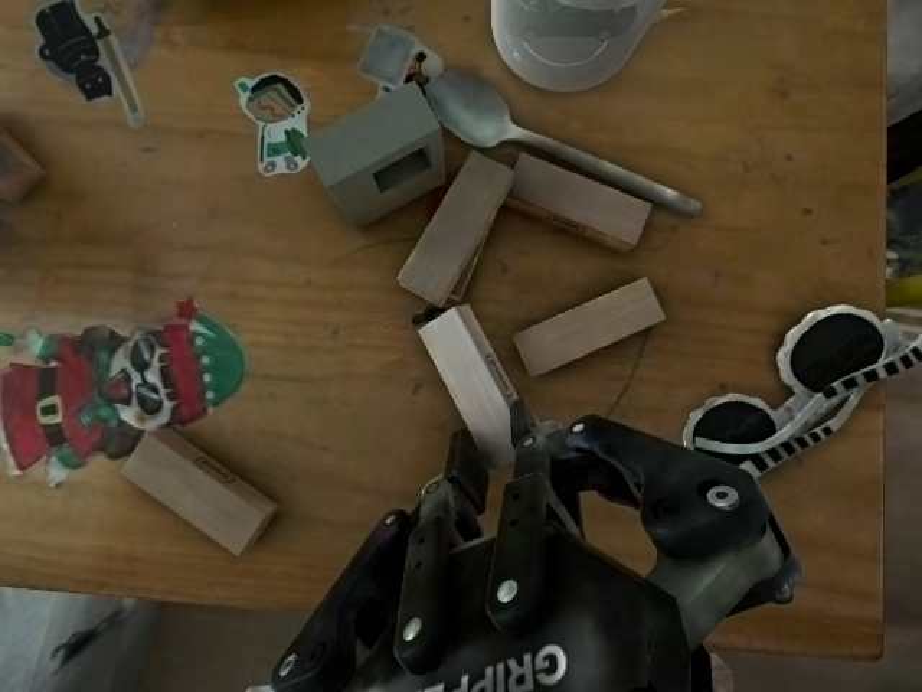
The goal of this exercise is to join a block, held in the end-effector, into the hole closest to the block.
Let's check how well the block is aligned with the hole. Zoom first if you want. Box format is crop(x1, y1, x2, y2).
crop(140, 100, 570, 530)
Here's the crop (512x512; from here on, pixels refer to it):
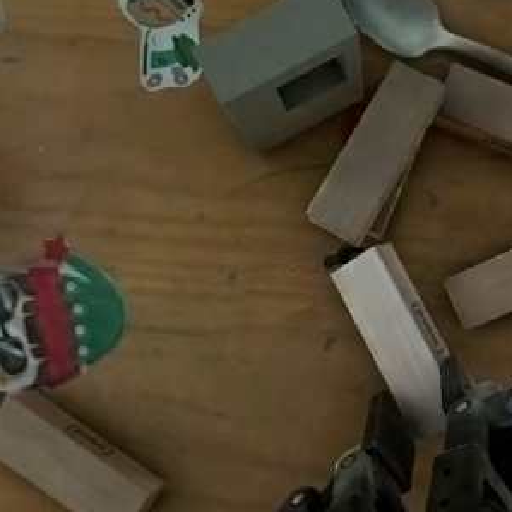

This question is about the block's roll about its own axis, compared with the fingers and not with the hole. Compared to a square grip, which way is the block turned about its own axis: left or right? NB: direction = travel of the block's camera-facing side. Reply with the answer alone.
Left

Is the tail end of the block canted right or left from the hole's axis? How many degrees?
Left, 1°

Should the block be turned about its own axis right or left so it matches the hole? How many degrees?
Right, 31°

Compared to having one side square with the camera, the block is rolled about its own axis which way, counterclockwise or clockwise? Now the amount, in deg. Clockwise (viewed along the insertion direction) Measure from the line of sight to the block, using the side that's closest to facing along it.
Counterclockwise, 30°

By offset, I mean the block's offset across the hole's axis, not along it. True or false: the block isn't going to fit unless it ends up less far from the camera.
True

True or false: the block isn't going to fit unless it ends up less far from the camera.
True

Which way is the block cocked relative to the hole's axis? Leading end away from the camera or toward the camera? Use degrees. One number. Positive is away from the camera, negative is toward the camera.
+1

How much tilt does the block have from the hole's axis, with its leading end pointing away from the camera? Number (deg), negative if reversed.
+1

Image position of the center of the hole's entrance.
[313, 83]

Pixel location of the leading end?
[360, 258]

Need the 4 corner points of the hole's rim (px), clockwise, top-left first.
[275, 88], [343, 52], [347, 79], [286, 112]

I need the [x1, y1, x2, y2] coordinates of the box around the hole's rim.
[275, 52, 347, 112]

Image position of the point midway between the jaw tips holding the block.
[426, 394]

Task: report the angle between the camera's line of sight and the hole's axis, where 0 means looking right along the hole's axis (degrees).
61°

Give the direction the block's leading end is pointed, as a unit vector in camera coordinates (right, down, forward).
[-0.47, -0.88, 0.08]

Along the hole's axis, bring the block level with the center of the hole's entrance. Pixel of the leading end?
[279, 110]
